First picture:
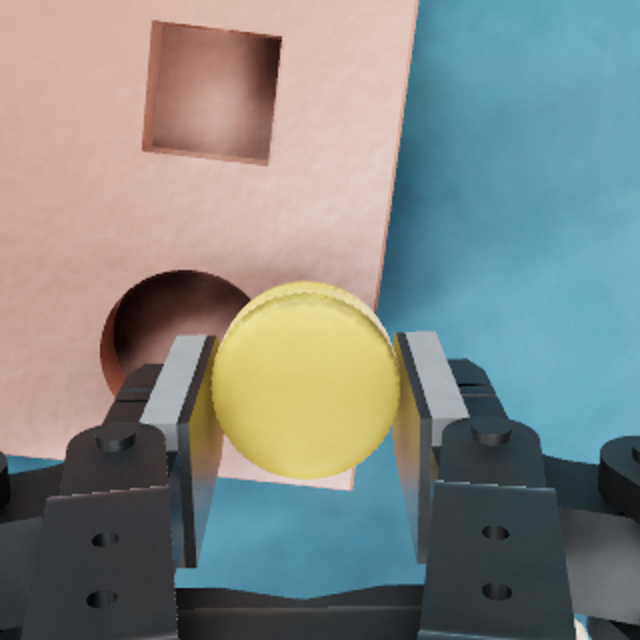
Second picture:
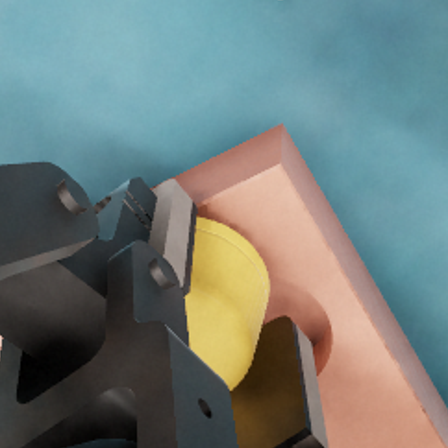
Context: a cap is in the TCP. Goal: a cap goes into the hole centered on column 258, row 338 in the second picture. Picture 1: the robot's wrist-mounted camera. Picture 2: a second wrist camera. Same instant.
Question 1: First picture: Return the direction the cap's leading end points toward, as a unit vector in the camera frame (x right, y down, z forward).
[-0.01, -0.07, 1.00]
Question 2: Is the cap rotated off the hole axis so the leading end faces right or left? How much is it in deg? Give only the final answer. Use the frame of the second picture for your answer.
5° right
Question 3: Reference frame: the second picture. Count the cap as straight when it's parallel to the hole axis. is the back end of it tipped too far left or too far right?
left
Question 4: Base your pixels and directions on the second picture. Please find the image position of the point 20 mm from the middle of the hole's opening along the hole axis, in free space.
x=253, y=397
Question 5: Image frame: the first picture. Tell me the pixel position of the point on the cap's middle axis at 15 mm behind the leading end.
x=306, y=382
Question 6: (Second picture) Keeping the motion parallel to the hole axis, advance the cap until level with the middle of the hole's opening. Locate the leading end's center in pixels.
x=197, y=263
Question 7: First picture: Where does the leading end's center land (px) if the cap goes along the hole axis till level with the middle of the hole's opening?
x=306, y=355
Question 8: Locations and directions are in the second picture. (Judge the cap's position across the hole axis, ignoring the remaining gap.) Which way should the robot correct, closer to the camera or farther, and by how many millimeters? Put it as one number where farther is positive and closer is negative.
+16.3 mm
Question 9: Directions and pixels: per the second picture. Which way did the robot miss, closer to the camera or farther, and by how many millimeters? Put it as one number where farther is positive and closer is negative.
-16.3 mm
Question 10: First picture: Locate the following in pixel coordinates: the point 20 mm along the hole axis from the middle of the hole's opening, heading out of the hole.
x=171, y=389
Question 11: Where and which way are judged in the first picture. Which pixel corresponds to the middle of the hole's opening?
x=186, y=354
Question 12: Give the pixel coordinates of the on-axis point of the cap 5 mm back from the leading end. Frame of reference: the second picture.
x=188, y=296
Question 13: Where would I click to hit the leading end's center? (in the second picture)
x=193, y=281
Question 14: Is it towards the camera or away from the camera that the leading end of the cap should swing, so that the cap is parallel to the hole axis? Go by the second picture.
away
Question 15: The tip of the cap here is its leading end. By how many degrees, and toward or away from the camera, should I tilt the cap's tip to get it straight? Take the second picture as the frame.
5 degrees, away from the camera.
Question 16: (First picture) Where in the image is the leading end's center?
x=306, y=367
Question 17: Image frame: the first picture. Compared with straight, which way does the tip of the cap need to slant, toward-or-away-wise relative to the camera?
Toward the camera
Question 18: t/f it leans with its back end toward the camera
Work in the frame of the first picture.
true
